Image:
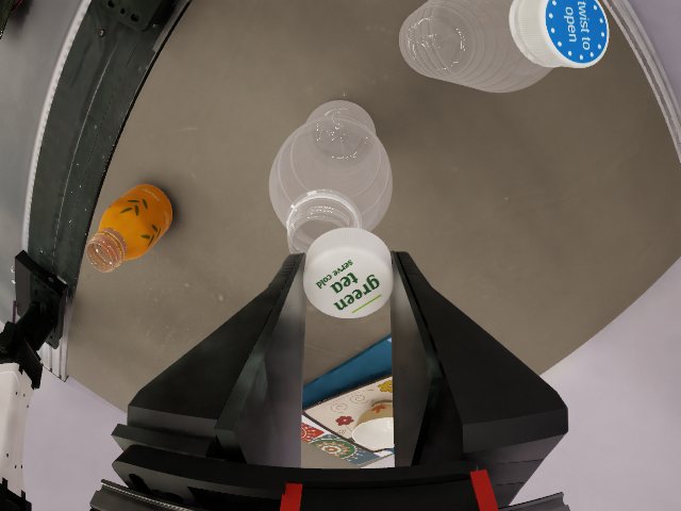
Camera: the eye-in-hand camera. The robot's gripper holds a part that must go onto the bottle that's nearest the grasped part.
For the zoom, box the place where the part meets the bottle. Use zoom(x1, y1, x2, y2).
zoom(230, 120, 470, 360)
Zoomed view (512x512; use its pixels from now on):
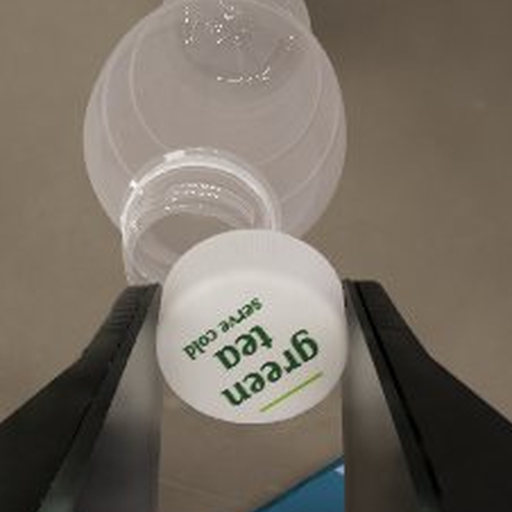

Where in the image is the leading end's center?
(252, 309)

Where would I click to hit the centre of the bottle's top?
(192, 267)

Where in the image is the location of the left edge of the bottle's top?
(123, 260)

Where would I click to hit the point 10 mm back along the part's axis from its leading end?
(252, 346)

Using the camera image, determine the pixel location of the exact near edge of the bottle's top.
(197, 203)

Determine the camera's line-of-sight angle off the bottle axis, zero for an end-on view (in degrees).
31.4

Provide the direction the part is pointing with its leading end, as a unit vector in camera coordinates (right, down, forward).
[0.02, -0.55, 0.84]

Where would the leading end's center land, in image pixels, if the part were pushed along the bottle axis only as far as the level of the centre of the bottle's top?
(253, 275)
